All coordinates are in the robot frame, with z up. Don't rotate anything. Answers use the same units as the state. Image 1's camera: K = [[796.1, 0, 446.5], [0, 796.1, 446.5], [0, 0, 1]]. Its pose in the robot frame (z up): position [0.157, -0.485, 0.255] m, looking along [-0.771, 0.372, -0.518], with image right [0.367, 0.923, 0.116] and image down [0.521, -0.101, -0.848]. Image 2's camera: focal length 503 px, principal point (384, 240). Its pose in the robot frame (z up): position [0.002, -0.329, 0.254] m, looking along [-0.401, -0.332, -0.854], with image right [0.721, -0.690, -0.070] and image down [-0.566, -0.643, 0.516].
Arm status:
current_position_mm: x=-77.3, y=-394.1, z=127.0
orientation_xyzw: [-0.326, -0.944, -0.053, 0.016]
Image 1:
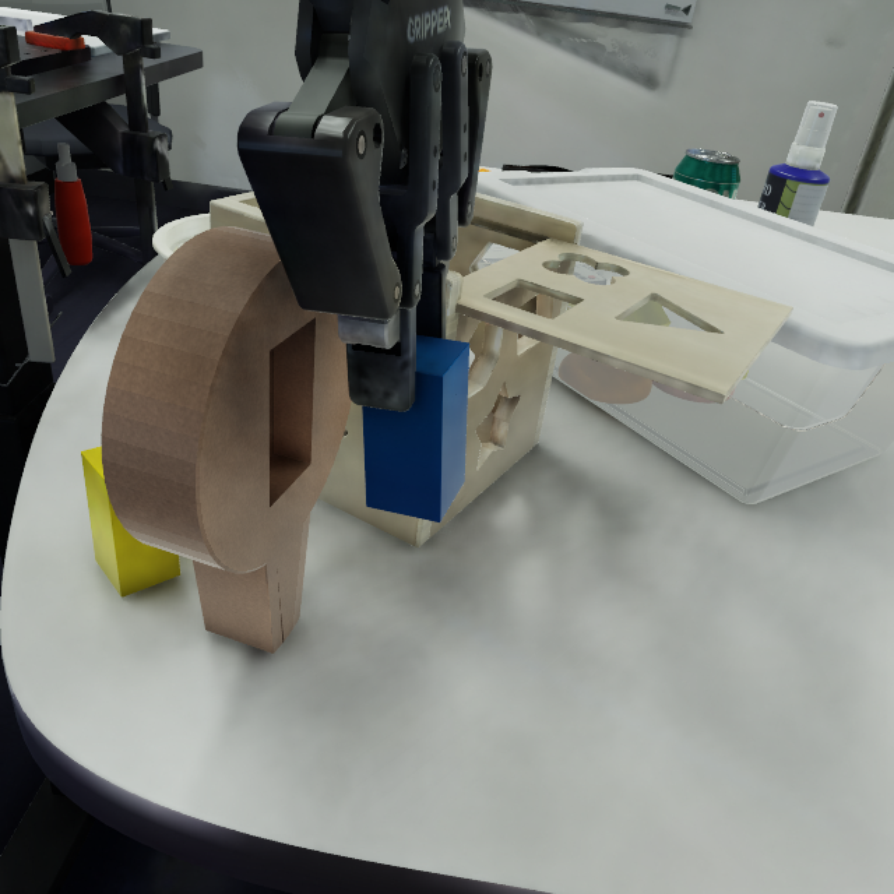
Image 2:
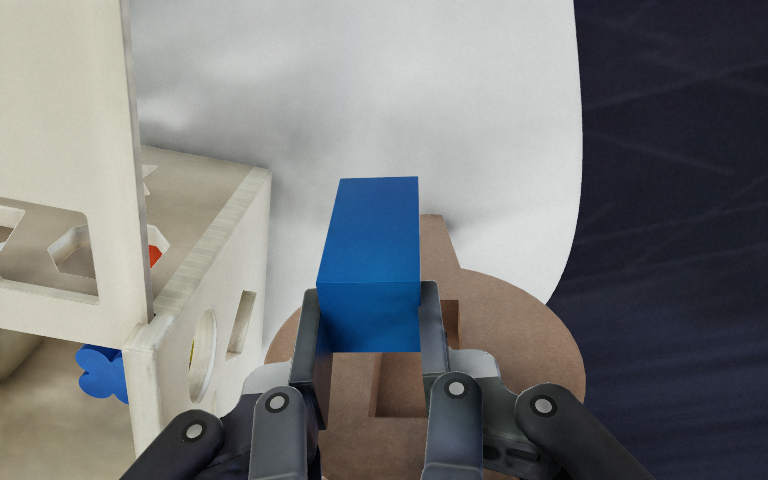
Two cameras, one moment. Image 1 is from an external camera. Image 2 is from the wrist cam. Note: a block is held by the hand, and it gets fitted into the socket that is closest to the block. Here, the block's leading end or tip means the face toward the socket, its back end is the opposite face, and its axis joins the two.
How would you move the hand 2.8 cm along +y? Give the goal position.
x=-77.3, y=-366.1, z=127.0

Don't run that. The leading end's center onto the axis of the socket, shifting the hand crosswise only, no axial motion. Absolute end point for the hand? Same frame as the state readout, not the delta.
x=-67.2, y=-402.5, z=128.1

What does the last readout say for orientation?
[-0.326, -0.944, -0.053, 0.016]
